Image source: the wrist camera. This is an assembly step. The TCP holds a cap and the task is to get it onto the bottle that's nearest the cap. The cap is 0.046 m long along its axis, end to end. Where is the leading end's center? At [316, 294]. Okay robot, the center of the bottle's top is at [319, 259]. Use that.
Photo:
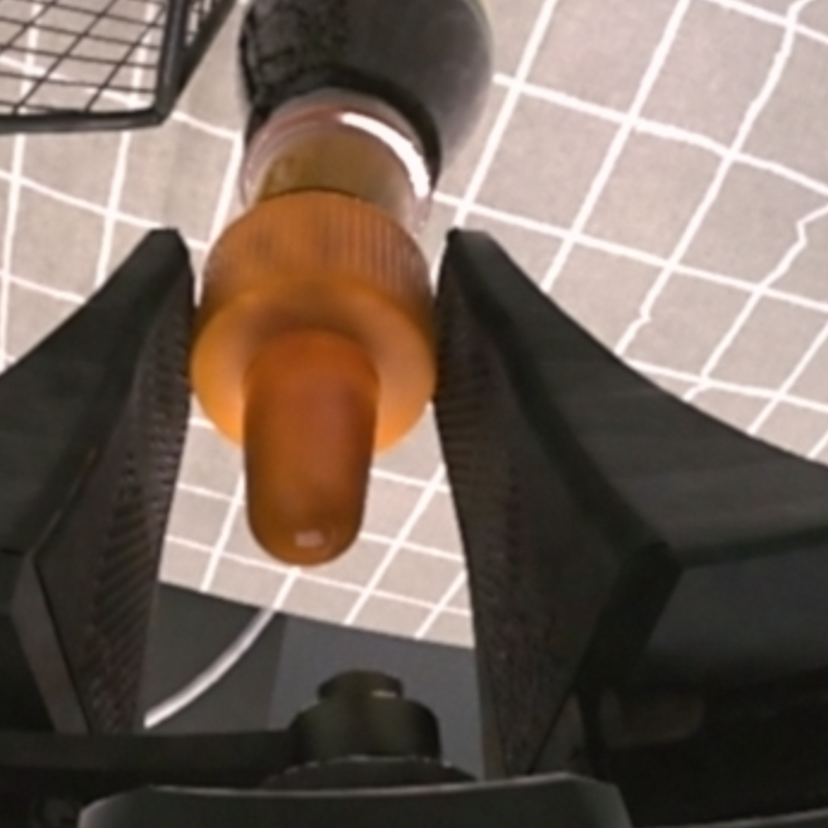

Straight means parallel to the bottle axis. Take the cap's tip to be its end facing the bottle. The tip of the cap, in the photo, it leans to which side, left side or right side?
left
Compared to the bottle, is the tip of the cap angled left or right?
Left.
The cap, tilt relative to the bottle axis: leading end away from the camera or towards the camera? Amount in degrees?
7.1 degrees away
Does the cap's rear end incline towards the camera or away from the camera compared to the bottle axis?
Towards
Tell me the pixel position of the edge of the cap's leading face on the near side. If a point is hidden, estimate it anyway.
[337, 192]
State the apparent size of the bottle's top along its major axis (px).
174
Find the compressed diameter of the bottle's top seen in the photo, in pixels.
137
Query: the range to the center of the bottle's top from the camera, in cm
13.0 cm
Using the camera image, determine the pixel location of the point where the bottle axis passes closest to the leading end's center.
[312, 295]
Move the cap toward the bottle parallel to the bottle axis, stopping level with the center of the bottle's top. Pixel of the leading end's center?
[323, 259]
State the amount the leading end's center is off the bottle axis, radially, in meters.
0.0006
